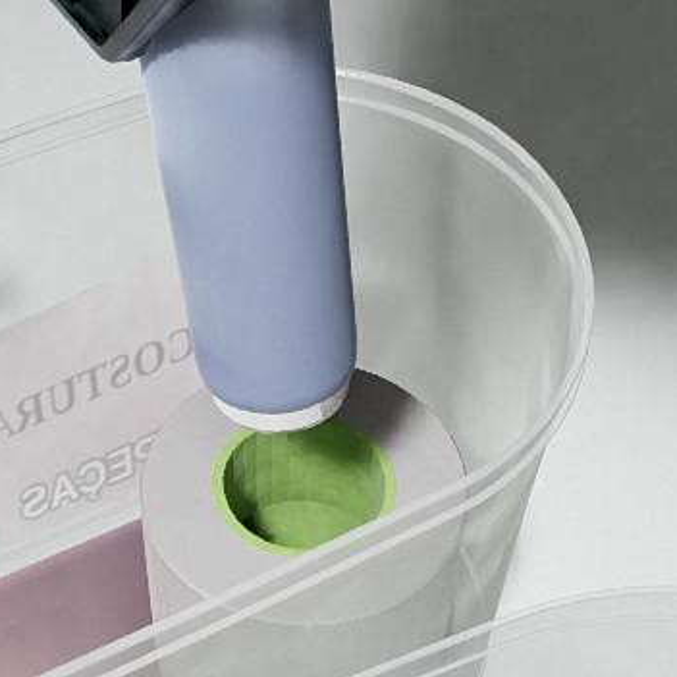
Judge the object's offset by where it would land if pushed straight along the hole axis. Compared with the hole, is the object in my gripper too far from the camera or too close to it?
It's too close to the camera.
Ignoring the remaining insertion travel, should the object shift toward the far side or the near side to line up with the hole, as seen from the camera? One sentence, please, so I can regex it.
It should shift toward the far side.
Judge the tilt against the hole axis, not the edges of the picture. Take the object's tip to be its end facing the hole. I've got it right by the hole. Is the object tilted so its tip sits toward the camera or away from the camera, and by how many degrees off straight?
Tip toward the camera, 5°
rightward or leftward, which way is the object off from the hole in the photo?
leftward
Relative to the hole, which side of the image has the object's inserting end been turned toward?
Right
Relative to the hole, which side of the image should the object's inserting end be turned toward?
Left
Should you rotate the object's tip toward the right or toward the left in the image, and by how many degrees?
Toward the left, 6°
